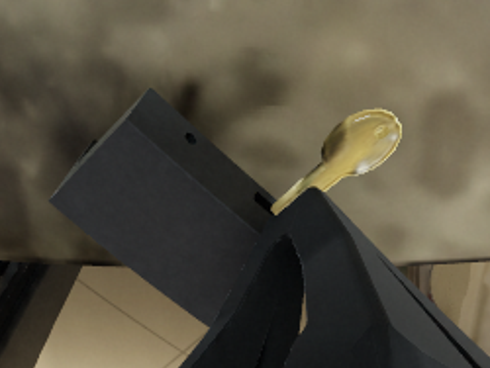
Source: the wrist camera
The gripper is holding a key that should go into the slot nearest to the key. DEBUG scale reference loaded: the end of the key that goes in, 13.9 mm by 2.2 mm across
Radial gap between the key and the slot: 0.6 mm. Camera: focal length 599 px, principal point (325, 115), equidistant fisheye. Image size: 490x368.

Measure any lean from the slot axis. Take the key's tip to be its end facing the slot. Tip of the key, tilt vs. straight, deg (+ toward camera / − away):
9°

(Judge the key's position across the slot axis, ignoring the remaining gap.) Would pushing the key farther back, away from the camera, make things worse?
No

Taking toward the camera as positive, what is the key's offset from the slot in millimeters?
5 mm

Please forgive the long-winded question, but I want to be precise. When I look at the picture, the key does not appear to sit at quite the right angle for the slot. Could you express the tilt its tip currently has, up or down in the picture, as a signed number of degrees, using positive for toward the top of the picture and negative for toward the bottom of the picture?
-6°

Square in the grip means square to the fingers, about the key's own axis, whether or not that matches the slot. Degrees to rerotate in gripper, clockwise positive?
+26°

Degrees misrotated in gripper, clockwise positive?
-26°

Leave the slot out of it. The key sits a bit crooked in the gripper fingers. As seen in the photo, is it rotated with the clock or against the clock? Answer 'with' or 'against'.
against

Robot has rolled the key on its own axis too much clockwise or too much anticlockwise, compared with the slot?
anticlockwise

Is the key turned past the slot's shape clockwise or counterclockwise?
counterclockwise
